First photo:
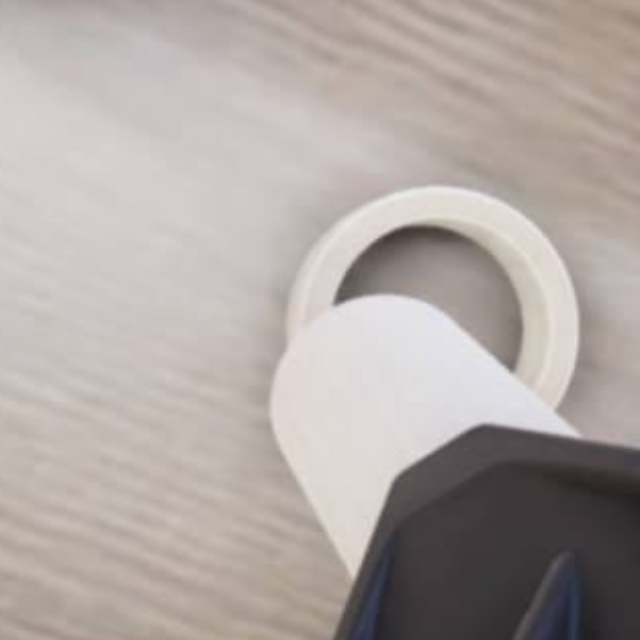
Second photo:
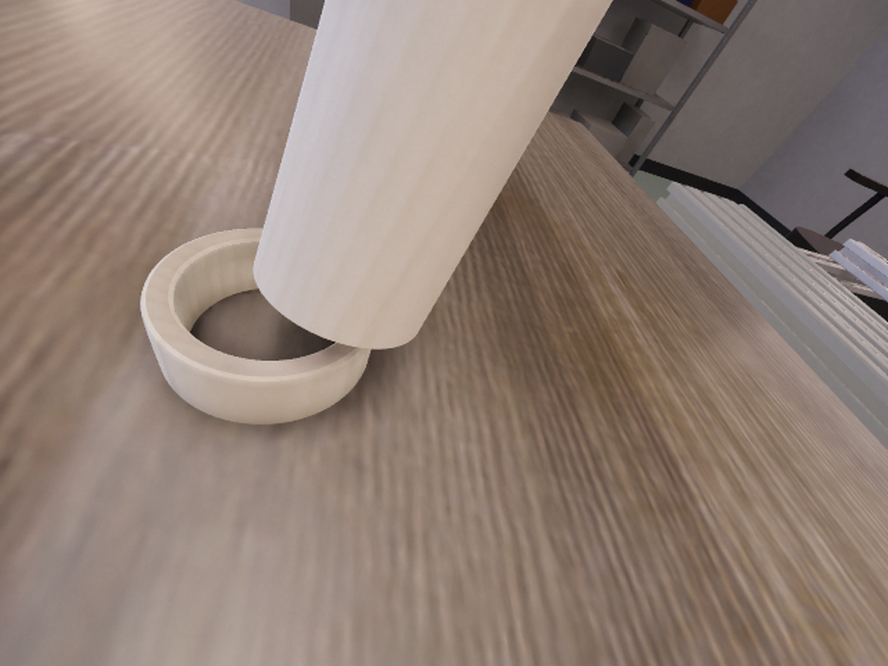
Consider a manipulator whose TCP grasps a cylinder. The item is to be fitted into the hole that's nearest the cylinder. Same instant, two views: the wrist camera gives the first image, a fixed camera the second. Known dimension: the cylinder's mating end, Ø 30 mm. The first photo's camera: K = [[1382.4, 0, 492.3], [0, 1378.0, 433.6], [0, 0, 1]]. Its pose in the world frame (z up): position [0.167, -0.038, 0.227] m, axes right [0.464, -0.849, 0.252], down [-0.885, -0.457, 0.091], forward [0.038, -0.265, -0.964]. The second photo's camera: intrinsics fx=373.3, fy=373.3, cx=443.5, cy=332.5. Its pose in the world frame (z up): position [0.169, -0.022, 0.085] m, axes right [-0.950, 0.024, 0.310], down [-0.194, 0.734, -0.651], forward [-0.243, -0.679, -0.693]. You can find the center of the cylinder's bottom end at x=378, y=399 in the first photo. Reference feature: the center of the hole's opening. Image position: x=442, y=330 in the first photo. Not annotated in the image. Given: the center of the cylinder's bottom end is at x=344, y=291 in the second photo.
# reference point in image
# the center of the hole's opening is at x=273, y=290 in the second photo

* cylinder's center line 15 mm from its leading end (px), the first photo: x=407, y=437
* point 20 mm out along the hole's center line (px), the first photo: x=475, y=333
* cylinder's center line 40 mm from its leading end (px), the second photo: x=453, y=42
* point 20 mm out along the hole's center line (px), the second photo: x=273, y=199
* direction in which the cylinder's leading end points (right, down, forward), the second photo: [-0.47, 0.74, 0.48]
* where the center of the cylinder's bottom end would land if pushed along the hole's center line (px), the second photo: x=339, y=324
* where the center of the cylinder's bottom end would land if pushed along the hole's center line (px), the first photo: x=367, y=395

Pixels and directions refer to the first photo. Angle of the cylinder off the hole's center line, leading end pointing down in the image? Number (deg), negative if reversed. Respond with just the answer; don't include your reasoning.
-15

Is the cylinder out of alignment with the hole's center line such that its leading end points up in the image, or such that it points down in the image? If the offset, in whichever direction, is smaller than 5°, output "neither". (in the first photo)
up

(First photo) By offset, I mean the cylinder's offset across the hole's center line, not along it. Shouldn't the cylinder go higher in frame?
Yes

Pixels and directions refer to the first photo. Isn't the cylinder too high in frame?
No

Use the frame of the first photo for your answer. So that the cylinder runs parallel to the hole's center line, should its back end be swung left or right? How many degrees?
left, 5°

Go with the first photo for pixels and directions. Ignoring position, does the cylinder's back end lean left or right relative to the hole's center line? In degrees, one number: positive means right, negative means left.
5

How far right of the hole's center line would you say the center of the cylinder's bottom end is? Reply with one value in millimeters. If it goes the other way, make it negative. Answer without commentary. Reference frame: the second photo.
12.4

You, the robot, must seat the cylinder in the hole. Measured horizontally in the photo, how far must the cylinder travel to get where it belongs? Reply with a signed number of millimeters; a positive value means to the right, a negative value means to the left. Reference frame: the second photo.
-12.4 mm
